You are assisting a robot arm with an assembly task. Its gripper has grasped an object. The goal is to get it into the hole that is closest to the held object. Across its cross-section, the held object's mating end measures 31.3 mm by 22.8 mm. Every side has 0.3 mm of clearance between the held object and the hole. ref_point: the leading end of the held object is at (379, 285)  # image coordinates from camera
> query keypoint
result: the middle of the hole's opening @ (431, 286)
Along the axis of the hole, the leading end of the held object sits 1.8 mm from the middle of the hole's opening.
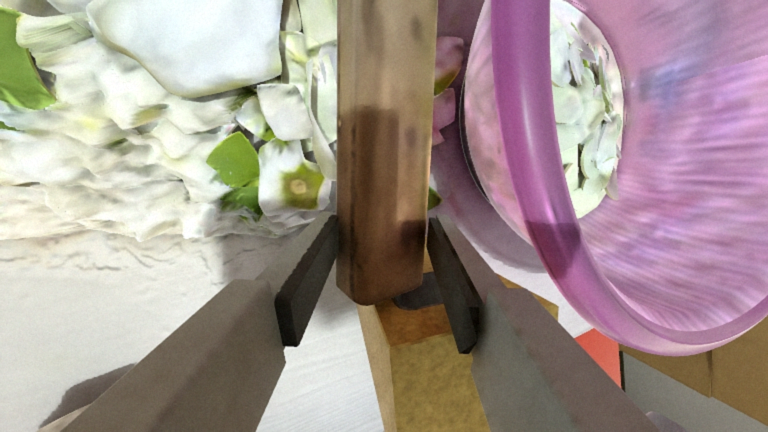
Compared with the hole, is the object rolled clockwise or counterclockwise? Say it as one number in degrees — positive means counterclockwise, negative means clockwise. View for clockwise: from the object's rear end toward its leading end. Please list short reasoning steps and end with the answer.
Across its leading end, its midline runs from (344, 297) to (407, 276)
Matched to the hole, that would run from (339, 289) to (415, 282)
So it's rolled about 23° counterclockwise
So: 23
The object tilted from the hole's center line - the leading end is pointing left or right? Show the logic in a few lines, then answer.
Leading end at (379, 285)
50 mm back along its center line: (383, 156)
If it were straight, that would be at (367, 157)
The difference has a component of 16.2 px right
At about 2.75 px/mm, that's 16.2 / 2.75 = 5.9 mm
Its rear end leans asin(5.9 / 50) = 7° that way, so its leading end points left
So: Left
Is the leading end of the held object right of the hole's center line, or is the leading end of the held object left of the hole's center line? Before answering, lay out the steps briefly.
Leading end at (379, 285), hole at (431, 286)
Gap along the axis ≈ 1.8 mm
Pushed straight in, it lands at (379, 290)
Its miss has a component of 52.1 px left
Scale that way ≈ 2.52 px/mm
Offset = 52.1 / 2.52 = 20.7 mm
So: Left
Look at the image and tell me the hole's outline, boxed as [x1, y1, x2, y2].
[385, 268, 486, 310]
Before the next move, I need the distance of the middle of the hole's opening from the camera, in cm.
9.5 cm
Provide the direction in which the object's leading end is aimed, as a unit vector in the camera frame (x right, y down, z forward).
[-0.03, 0.99, 0.16]
